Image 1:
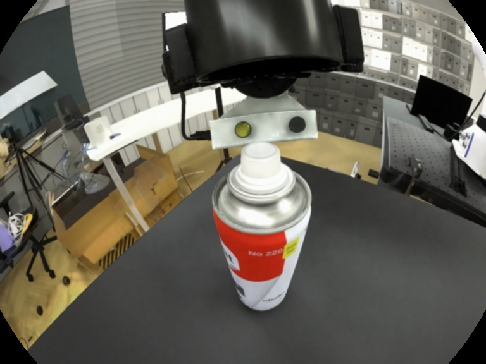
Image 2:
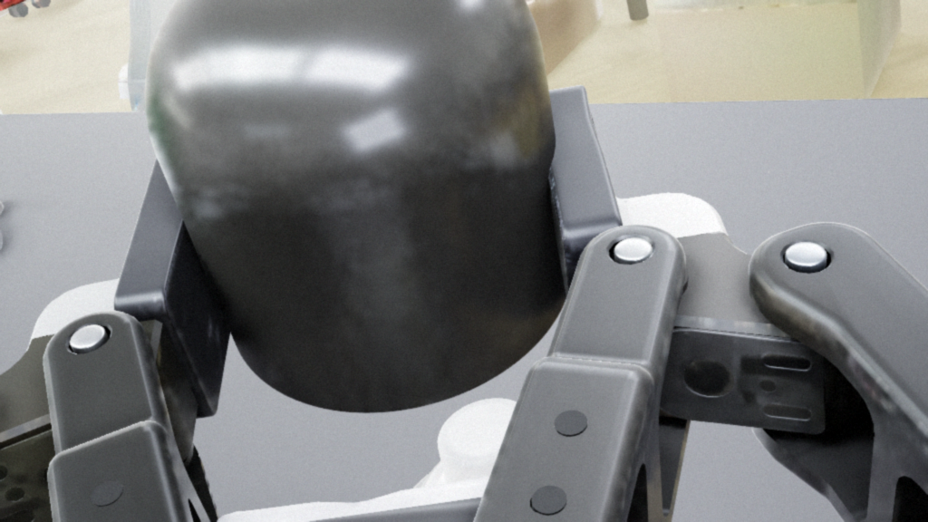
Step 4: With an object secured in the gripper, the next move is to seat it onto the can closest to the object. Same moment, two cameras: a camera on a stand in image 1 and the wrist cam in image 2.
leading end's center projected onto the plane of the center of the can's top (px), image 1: x=271, y=148
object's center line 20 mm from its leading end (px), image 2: x=371, y=175
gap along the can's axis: 3.3 cm

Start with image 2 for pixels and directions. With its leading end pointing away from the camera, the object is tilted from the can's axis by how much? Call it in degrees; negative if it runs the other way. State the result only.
12

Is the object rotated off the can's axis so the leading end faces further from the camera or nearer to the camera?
further
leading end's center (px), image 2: x=399, y=277
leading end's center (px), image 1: x=269, y=69
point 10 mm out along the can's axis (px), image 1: x=259, y=127
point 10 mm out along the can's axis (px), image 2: x=468, y=382
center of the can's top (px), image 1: x=260, y=149
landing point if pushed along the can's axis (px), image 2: x=456, y=437
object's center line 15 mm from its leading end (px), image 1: x=262, y=32
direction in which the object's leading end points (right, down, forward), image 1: [0.16, 0.88, 0.45]

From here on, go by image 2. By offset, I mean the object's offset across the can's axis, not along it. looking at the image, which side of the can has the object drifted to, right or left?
left

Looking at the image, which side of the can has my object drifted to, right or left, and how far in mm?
Left, 5 mm
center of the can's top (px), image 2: x=483, y=428

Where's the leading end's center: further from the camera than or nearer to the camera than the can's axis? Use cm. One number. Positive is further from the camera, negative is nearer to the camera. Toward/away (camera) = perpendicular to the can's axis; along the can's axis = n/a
0.0

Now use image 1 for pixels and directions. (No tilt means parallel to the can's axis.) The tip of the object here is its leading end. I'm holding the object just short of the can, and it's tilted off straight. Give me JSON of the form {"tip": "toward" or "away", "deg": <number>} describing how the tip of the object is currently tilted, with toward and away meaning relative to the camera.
{"tip": "toward", "deg": 11}

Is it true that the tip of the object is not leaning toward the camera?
No
